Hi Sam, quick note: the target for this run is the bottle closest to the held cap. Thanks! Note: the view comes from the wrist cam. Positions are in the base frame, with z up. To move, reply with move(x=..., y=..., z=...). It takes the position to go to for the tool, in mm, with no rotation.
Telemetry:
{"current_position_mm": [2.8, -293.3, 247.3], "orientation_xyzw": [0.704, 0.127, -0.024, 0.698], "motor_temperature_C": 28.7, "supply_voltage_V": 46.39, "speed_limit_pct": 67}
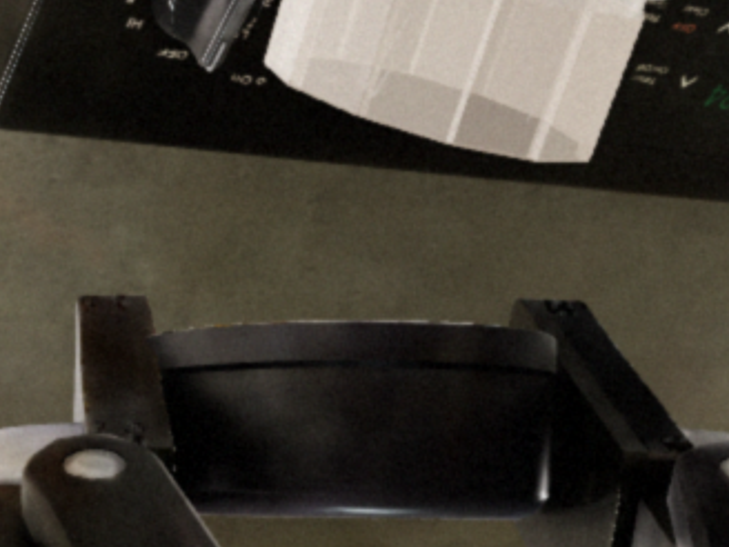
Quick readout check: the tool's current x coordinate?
2.8
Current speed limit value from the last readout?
67%
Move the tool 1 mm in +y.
move(x=2.8, y=-292.3, z=247.3)
